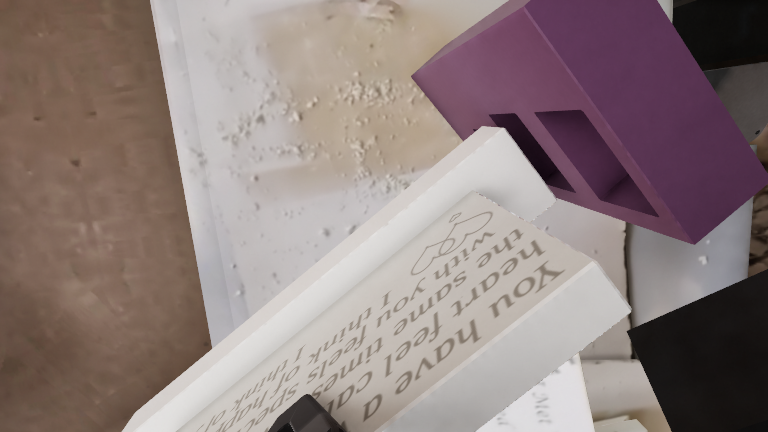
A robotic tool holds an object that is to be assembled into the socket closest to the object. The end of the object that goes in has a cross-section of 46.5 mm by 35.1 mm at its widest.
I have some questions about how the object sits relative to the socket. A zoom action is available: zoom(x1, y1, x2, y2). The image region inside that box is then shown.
zoom(200, 32, 600, 432)
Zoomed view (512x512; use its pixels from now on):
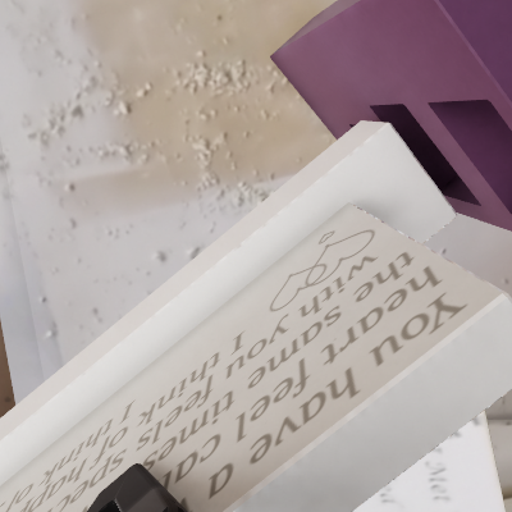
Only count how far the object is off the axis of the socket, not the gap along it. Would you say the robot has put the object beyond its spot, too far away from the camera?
Yes
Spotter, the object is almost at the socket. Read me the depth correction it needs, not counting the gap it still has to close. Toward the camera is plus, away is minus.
+3.4 mm
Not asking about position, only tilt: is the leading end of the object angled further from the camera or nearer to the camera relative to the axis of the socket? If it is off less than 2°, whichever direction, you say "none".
none
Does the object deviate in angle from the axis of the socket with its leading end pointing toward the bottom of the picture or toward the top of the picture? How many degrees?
2° down
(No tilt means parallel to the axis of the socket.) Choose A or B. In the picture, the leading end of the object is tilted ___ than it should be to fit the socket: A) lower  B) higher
A
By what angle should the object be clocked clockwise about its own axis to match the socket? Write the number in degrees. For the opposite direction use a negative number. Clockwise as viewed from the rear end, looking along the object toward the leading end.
0
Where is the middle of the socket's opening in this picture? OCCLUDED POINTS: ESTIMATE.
(422, 153)
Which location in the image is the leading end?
(408, 165)
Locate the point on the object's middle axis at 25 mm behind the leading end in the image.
(359, 204)
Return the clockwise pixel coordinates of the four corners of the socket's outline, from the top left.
(368, 105), (403, 103), (482, 206), (437, 193)
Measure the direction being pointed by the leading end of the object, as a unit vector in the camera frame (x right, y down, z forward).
[0.77, -0.63, -0.07]
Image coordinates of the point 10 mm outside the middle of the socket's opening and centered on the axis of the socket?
(403, 170)
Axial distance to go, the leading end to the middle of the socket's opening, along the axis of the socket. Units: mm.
6.5 mm
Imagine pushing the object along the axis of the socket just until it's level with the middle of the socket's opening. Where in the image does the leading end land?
(420, 154)
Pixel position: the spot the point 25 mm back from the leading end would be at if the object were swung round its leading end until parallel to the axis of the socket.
(361, 206)
